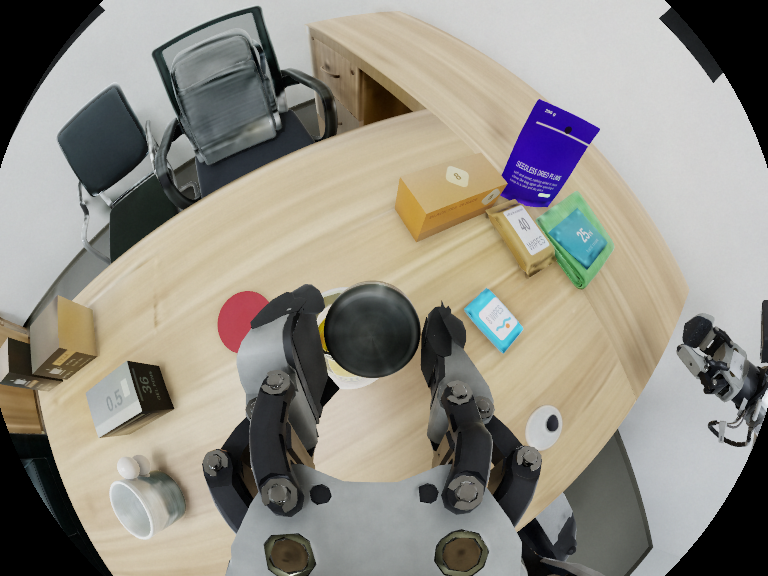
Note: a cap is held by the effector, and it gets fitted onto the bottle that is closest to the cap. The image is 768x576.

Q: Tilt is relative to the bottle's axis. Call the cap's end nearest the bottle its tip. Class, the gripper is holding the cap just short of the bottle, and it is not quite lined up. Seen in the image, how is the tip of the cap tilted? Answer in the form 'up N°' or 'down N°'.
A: up 25°
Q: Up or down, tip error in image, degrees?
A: Up 25°
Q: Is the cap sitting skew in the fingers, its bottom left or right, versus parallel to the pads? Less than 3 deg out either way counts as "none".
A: none
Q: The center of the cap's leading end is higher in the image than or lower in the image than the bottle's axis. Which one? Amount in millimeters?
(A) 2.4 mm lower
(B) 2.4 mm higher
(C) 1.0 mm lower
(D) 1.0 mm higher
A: A
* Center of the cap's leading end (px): (372, 323)
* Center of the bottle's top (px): (340, 322)
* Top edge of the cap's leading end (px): (373, 280)
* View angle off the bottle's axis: 12 deg
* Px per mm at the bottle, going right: 1.9
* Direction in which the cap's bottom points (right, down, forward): [-0.01, -0.12, 0.99]
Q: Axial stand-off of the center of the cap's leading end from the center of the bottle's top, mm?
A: Unclear when looking along the axis: probably 5 to 20 mm. A side view would help.
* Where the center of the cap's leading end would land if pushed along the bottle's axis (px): (372, 328)
